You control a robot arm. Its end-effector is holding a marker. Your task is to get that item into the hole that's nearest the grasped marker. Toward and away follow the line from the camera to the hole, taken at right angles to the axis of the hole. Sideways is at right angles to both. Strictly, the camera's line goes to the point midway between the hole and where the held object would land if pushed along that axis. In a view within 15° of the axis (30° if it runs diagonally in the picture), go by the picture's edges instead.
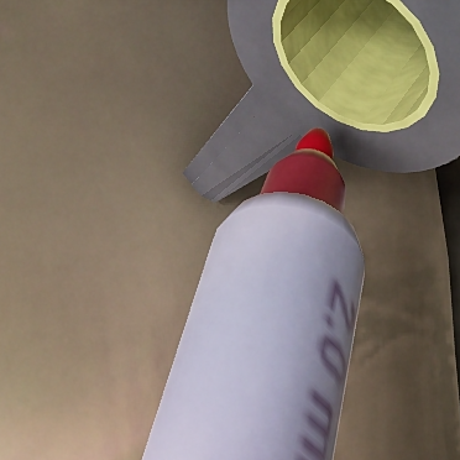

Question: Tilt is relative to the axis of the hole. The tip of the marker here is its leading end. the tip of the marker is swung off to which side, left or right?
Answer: left
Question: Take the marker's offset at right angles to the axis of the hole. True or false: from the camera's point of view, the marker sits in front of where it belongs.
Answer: False
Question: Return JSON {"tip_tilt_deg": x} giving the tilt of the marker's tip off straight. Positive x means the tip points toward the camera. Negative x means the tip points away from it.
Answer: {"tip_tilt_deg": -11}
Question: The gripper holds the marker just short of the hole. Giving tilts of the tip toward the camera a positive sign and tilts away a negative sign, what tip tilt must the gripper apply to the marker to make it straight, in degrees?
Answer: +11°
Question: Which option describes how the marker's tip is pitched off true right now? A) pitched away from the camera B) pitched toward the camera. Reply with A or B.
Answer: A
